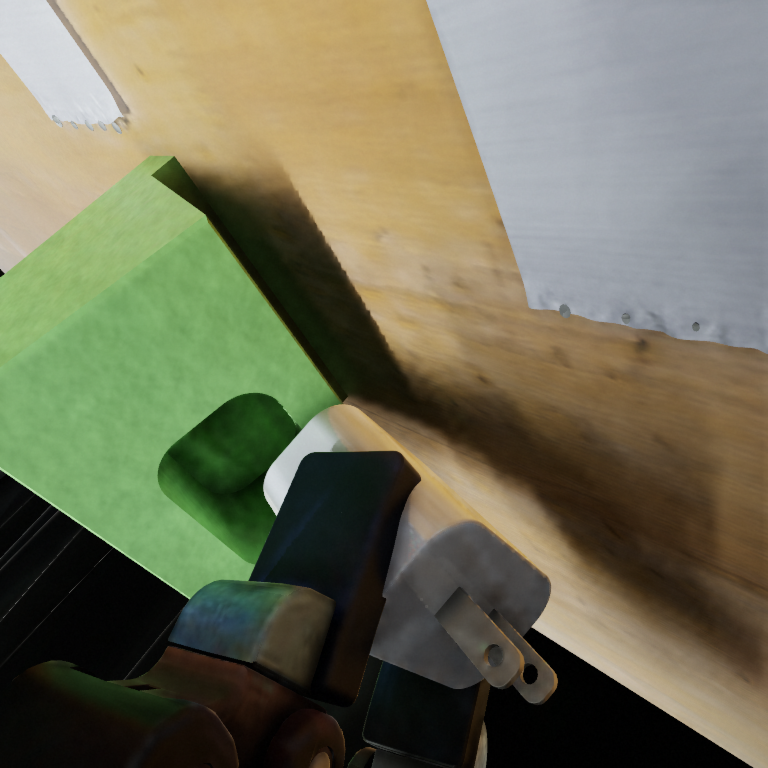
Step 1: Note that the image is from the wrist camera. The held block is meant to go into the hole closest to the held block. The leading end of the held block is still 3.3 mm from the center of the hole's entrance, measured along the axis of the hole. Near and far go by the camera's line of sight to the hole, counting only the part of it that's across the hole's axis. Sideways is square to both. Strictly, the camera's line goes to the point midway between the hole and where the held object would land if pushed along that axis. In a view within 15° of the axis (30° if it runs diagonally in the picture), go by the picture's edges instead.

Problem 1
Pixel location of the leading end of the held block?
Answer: (353, 483)
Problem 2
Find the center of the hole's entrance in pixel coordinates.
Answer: (261, 485)
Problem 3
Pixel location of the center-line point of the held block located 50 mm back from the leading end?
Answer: (499, 649)
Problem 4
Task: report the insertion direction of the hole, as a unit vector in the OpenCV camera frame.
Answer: [-0.51, -0.42, 0.76]
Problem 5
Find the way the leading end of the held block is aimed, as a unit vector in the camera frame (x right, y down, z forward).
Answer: [-0.50, -0.40, 0.76]
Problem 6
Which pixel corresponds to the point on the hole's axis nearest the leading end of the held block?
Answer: (266, 494)
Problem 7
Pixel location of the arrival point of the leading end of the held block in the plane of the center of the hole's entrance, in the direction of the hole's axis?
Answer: (346, 475)
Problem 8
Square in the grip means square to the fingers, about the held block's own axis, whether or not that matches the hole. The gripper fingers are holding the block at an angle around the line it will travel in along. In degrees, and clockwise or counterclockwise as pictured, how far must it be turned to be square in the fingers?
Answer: 8 degrees, clockwise
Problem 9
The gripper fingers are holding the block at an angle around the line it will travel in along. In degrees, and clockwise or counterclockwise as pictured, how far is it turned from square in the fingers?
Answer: 8 degrees, counterclockwise
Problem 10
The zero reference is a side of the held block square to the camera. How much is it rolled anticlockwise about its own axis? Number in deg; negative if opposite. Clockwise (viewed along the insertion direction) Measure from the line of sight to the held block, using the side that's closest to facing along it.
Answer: 10
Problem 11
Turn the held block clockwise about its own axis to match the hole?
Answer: yes
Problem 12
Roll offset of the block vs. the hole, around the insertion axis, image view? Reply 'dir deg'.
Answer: ccw 11
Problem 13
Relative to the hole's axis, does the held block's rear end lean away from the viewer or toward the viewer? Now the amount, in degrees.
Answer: toward, 1°
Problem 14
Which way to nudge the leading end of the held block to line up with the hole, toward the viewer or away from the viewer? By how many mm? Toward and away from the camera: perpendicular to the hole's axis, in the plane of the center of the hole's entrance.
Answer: toward, 13 mm
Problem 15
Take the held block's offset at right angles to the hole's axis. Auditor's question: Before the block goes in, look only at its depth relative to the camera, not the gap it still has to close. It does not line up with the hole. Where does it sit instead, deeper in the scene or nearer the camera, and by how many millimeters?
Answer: Deeper in the scene, 13 mm
